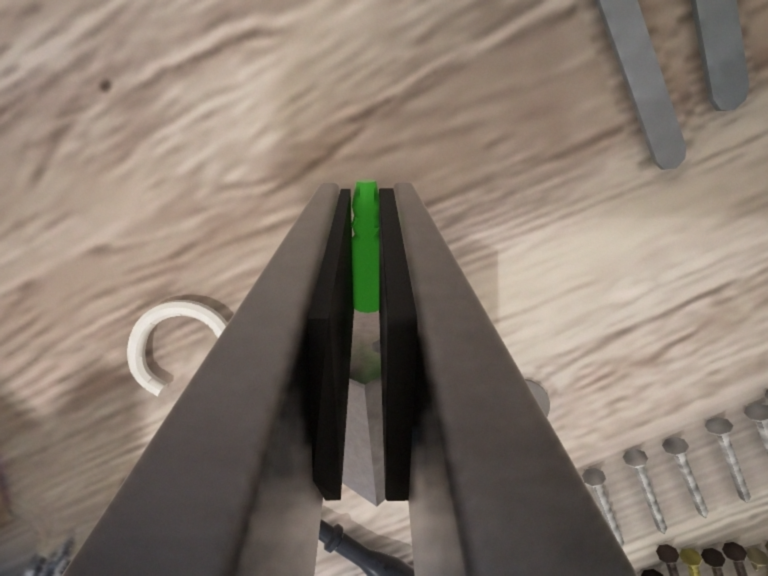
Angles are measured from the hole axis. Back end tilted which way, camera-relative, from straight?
Toward the camera.
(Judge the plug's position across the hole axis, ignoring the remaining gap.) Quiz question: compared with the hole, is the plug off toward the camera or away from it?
Away from it
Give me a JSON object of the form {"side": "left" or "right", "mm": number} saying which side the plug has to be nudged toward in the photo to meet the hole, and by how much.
{"side": "right", "mm": 4}
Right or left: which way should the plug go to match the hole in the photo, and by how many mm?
Right, 4 mm
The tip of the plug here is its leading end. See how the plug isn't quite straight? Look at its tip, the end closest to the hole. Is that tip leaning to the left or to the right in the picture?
Left
